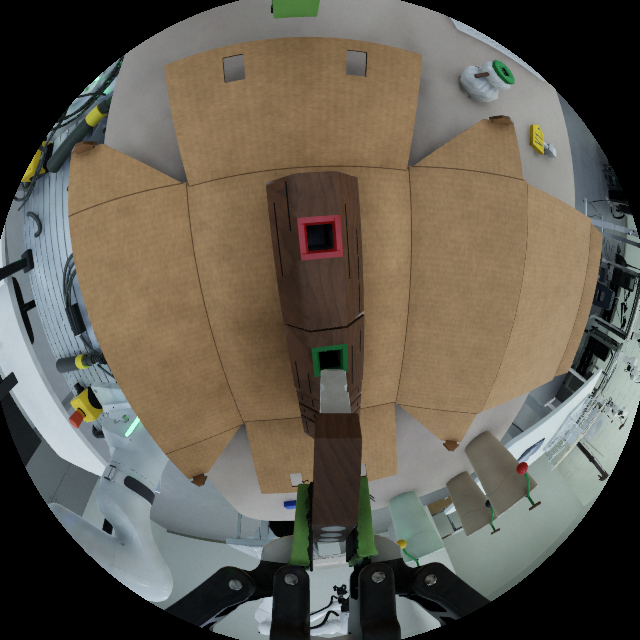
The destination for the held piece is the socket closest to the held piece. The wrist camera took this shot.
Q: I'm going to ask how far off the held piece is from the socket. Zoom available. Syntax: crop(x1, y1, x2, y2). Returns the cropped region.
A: crop(270, 310, 420, 460)
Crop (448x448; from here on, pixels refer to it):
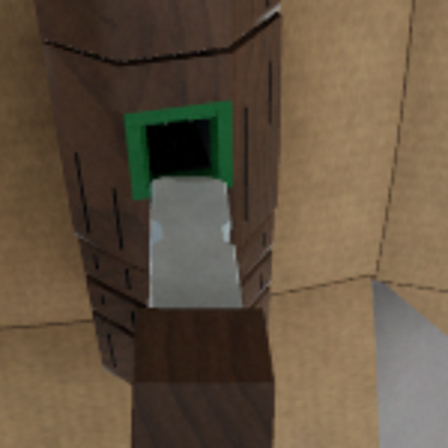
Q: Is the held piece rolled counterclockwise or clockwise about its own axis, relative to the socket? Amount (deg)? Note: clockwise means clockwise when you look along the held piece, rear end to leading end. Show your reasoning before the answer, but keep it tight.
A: Across its leading end, its midline runs from (156, 195) to (215, 197)
Matched to the socket, that would run from (156, 198) to (215, 194)
So it's rolled about 6° clockwise
Answer: 6 deg clockwise
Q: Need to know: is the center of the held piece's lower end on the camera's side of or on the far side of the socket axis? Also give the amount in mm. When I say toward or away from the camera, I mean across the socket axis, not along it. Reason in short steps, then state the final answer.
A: Leading end at (186, 196), socket at (180, 152)
Gap along the axis ≈ 19.7 mm
Pushed straight in, it lands at (169, 136)
Its miss has a component of 18.6 px towards the camera
Scale that way ≈ 4.18 px/mm
Offset = 18.6 / 4.18 = 4.4 mm
Answer: 4.4 mm to the camera's side
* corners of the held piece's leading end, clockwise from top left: (157, 172), (217, 173), (212, 219), (155, 218)
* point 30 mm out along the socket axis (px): (210, 252)
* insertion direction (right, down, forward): [-0.12, -0.39, 0.91]
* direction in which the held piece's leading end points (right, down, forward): [0.01, -0.41, 0.91]
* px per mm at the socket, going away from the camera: 4.1
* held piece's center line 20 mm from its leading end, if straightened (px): (208, 276)
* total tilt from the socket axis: 7 deg
